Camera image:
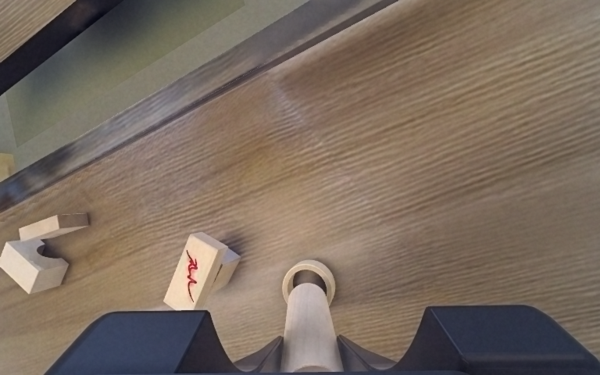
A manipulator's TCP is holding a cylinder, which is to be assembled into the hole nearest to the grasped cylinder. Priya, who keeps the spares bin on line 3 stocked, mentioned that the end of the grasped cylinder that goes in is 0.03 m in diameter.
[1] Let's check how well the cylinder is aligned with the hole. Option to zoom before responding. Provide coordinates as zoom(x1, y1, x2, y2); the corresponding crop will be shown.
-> zoom(220, 225, 370, 375)
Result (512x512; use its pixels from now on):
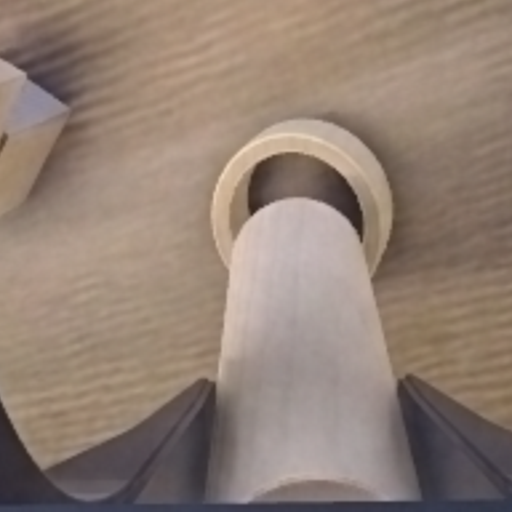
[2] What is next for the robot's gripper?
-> Swing the cylinder's tail end 15 deg to the left and 2 deg toward the top of the picture, pivoting on its leading end. Move the cylinder 3.1 mm to the left and 5.6 mm toward the top of the picture. Then guide it straight in.
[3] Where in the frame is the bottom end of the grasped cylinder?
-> [297, 264]
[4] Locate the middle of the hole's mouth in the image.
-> [294, 223]
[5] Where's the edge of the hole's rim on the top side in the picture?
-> [294, 151]
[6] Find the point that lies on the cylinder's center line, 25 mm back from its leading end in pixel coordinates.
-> [301, 321]
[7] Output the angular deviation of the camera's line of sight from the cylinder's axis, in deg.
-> 24
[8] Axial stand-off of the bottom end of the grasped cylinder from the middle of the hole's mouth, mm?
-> 9.4 mm
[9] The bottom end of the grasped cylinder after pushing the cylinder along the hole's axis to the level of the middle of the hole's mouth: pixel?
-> [307, 248]
